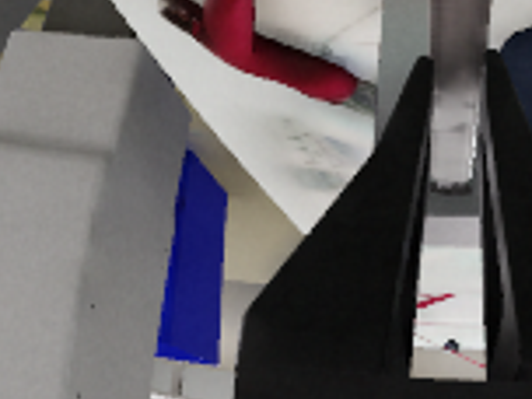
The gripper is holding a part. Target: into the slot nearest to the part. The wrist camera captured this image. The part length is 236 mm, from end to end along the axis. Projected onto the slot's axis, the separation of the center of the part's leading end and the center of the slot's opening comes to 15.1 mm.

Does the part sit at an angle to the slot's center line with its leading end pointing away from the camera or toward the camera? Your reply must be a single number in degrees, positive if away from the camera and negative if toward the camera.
1
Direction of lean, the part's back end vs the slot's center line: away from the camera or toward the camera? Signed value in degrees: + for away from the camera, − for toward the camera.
-1
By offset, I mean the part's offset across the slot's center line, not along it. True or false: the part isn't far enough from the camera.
True
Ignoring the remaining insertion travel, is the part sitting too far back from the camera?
No.
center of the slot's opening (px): (450, 188)
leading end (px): (451, 178)
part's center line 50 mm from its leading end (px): (454, 109)
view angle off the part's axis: 19°
